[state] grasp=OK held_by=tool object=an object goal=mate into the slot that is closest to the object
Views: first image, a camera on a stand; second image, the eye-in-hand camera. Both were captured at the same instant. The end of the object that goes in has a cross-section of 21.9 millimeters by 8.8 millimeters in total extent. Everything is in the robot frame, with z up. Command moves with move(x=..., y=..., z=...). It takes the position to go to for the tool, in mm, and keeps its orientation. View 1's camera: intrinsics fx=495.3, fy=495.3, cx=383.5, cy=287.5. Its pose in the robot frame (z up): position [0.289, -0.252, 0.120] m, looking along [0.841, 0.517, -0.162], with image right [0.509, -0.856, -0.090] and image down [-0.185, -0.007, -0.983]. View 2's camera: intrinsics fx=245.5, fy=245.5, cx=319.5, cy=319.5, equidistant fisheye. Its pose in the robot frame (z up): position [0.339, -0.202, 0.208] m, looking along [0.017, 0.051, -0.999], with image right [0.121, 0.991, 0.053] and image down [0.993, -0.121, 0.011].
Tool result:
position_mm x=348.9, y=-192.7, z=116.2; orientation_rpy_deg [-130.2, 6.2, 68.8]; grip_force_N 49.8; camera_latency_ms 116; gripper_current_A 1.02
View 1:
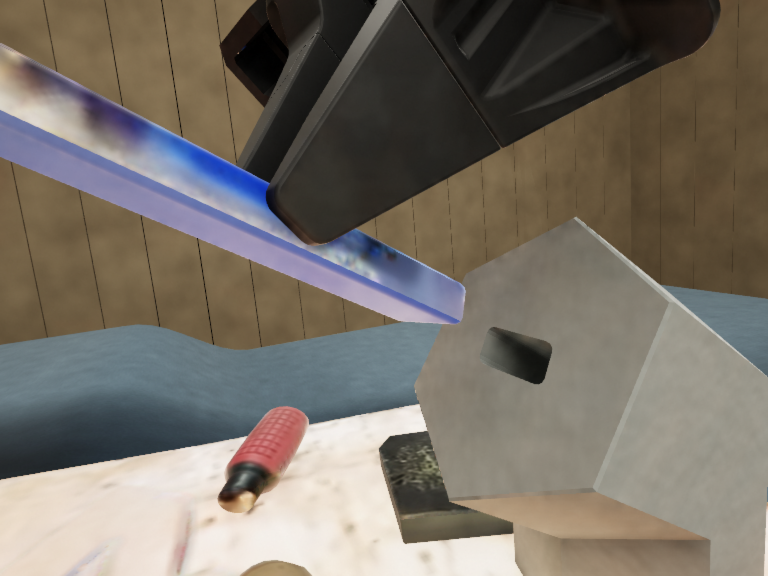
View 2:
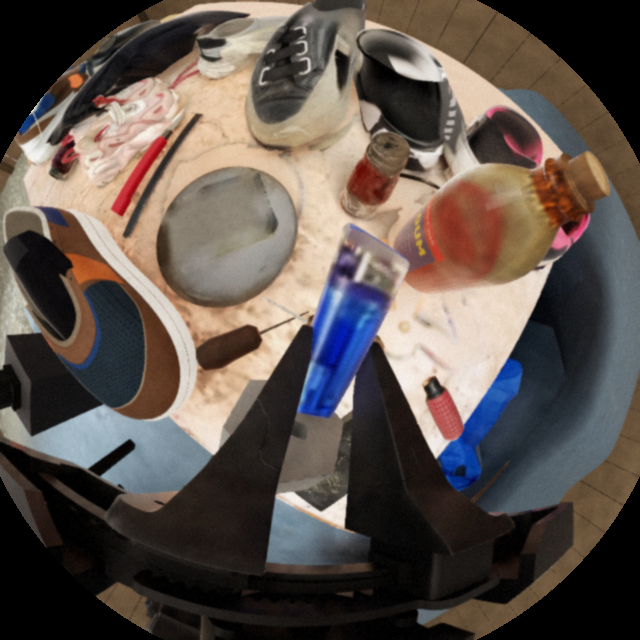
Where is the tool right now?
x=348.9, y=-192.7, z=116.2
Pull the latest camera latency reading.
116 ms
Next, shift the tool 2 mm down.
move(x=348.9, y=-192.7, z=114.2)
